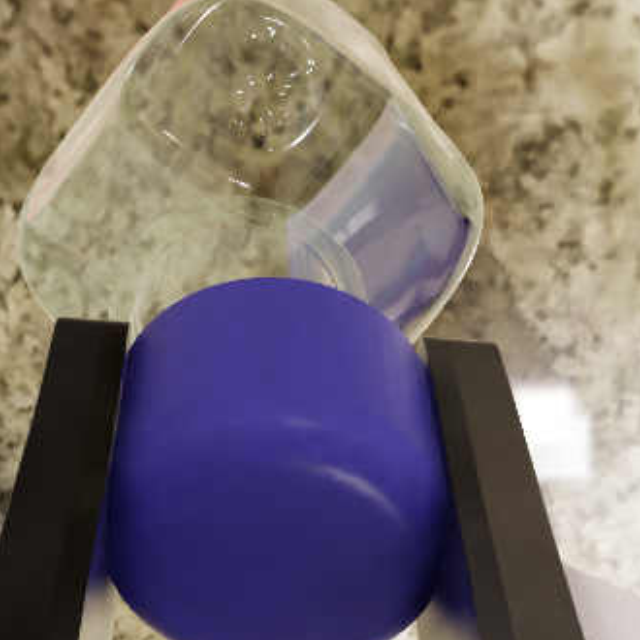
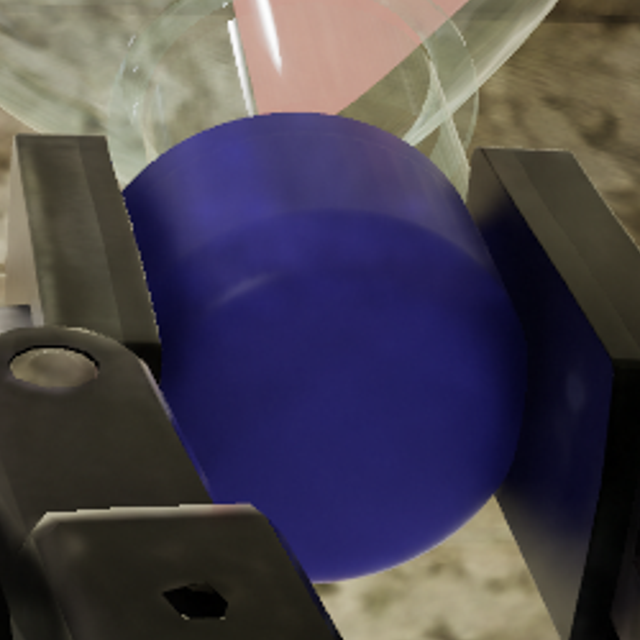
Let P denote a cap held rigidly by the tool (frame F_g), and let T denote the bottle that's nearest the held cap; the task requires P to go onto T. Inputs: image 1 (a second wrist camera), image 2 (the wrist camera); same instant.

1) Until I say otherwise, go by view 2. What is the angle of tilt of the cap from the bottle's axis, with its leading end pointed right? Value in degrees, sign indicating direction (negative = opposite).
-3

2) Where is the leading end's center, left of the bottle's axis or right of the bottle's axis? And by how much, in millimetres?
4 mm left

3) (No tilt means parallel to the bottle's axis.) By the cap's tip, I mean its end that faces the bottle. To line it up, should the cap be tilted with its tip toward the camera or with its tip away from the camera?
Tilt it 12° with its tip toward the camera.

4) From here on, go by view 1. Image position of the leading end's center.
(271, 405)

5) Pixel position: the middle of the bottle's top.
(234, 375)

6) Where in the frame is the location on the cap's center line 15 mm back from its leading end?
(272, 522)

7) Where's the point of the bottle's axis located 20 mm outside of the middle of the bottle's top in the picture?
(226, 481)

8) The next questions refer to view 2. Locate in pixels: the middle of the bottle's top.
(317, 223)

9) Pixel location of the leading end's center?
(280, 290)

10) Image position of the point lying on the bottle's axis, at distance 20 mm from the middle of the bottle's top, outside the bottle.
(361, 398)

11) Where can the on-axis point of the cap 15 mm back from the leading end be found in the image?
(313, 392)

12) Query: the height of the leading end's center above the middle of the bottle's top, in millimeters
7

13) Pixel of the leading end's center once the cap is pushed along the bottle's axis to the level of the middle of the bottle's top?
(266, 230)

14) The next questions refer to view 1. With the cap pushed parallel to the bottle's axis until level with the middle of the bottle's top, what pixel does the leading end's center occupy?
(271, 371)

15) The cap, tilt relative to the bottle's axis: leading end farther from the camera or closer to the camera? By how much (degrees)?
12° closer
